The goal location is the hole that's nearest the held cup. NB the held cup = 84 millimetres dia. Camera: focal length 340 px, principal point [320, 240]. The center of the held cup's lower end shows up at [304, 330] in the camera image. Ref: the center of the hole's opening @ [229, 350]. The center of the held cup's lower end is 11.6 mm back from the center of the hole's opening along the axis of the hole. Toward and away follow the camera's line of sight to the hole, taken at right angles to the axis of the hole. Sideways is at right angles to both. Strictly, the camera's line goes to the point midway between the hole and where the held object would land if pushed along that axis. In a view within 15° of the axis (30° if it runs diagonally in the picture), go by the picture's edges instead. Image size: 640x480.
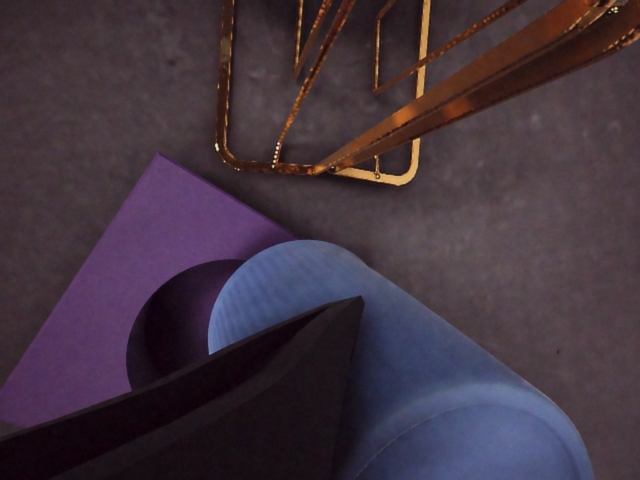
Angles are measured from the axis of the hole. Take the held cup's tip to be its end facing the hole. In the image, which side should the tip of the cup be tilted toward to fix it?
Left
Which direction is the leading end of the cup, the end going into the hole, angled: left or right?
right
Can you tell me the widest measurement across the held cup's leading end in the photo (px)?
187
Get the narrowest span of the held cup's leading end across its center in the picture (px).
171
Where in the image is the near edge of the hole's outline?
[191, 267]
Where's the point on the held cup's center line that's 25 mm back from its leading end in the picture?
[318, 351]
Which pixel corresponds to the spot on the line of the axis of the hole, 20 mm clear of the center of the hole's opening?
[231, 368]
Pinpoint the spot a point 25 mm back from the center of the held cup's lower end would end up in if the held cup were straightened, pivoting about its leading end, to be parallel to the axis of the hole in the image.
[320, 350]
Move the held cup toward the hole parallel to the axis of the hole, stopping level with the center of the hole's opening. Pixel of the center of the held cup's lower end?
[298, 323]
